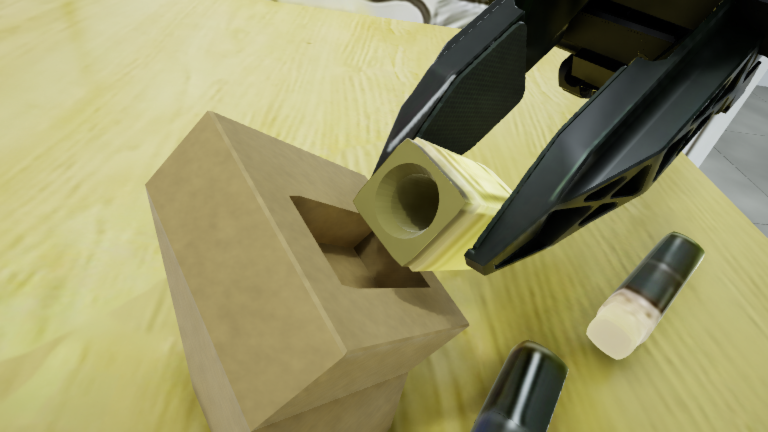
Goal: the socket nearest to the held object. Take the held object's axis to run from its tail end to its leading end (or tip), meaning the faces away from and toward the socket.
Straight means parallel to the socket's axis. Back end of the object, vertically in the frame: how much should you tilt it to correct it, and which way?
6°, down
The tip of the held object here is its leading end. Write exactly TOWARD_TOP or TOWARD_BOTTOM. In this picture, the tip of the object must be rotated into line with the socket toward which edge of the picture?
TOWARD_TOP
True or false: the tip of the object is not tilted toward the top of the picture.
True
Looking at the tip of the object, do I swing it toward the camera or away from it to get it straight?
Toward
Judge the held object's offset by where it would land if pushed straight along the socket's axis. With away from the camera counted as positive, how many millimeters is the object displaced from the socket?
8.5 mm
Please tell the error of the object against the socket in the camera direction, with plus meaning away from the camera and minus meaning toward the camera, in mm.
+8.5 mm
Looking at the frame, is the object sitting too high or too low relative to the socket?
Too low
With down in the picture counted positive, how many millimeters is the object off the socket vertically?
7.1 mm
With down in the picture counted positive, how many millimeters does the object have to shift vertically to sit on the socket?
-7.1 mm
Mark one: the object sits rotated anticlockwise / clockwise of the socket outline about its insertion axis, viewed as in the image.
clockwise
